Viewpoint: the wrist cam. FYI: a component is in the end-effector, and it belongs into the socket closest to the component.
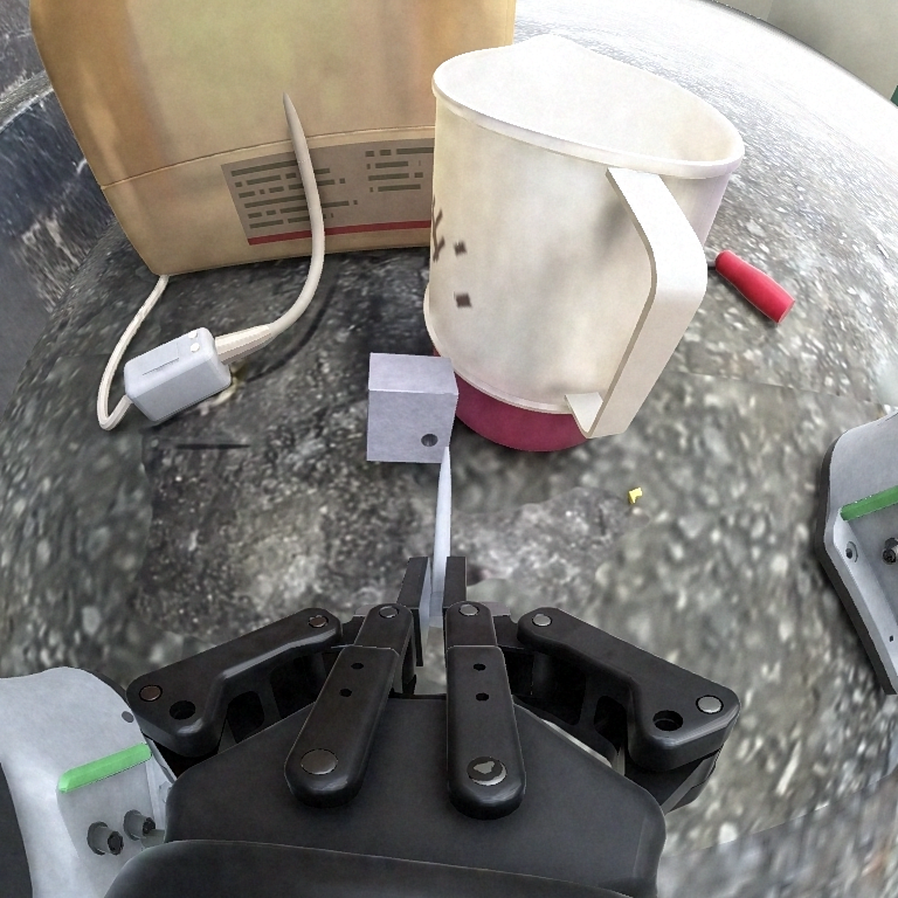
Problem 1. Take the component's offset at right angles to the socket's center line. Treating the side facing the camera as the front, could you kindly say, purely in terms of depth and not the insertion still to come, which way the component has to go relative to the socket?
Toward the back
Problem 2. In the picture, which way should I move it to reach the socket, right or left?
left
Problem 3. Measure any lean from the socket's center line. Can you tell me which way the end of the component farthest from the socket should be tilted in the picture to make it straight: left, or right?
Right
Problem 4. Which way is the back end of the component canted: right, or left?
It's canted left.
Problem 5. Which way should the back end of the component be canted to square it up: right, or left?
It should be canted right.
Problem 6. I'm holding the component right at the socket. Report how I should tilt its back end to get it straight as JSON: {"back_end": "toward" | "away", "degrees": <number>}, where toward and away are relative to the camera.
{"back_end": "toward", "degrees": 2}
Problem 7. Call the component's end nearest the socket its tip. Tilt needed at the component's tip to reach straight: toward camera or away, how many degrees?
Away, 2°
